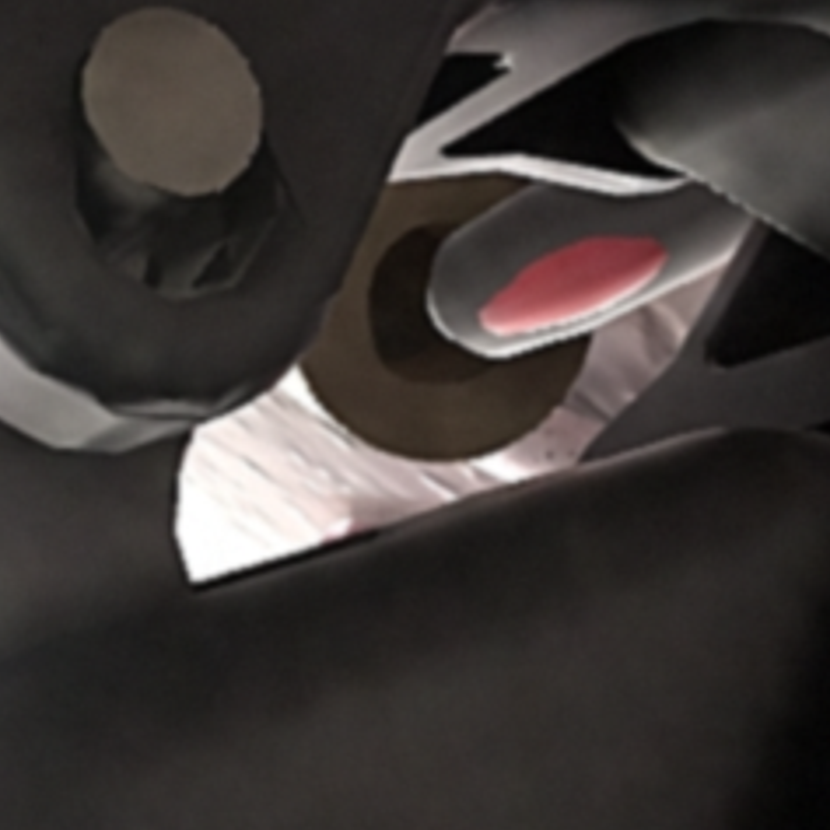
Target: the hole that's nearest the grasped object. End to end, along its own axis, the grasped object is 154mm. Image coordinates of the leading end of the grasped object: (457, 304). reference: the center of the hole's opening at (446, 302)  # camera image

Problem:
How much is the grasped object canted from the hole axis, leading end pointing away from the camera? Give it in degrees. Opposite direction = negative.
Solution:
-16
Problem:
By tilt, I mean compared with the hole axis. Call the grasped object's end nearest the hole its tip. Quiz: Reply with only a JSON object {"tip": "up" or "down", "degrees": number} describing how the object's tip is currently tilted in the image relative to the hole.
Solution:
{"tip": "down", "degrees": 20}
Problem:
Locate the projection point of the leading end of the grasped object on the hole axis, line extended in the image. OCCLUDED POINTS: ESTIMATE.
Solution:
(457, 304)
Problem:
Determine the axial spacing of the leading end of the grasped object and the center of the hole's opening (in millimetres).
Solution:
5.0
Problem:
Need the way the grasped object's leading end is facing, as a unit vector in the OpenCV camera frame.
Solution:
[-0.68, 0.30, 0.66]
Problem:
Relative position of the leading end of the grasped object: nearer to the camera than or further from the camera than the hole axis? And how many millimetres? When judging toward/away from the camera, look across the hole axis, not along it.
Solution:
0.1 mm further
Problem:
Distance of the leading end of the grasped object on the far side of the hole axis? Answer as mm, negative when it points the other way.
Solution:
+0.1
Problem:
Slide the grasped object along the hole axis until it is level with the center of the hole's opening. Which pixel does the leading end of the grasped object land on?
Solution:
(447, 303)
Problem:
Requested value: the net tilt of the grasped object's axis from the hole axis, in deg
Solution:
25
